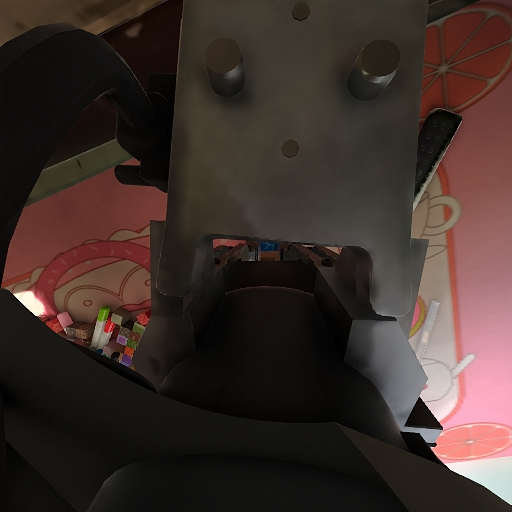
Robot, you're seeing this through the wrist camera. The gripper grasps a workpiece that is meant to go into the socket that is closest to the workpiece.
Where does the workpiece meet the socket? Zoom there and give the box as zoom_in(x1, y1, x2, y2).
zoom_in(210, 210, 310, 310)
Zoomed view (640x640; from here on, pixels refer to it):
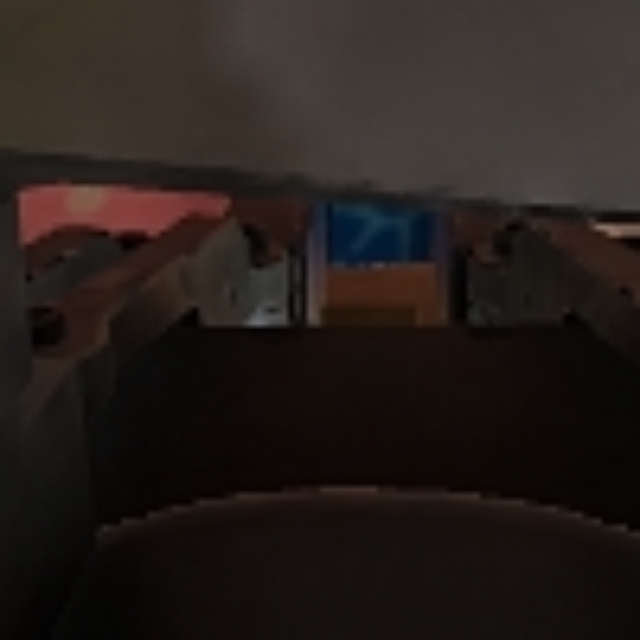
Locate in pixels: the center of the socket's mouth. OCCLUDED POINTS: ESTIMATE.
[361, 318]
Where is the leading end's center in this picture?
[372, 254]
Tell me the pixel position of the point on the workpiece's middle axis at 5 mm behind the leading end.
[372, 227]
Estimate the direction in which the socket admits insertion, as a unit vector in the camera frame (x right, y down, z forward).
[0.02, 0.97, 0.22]
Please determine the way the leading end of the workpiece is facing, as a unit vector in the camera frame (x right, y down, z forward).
[0.01, 0.97, 0.24]
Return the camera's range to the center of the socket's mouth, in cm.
19.2 cm
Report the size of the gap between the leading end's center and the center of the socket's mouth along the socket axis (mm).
13.6 mm
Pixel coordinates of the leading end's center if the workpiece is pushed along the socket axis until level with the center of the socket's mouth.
[372, 327]
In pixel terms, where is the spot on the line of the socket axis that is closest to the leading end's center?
[361, 247]
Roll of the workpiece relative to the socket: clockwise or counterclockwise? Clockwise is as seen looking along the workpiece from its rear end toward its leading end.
Counterclockwise
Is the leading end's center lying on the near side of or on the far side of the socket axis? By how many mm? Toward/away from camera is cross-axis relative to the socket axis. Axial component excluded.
Unclear from this view: somewhere between 24.0 mm to the near side and 3.0 mm to the near side. A closer look or another angle would help.
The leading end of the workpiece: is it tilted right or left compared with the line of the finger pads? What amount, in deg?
Can't tell exactly from this view: probably between 7° left and 26° right. A closer look or another angle would help.
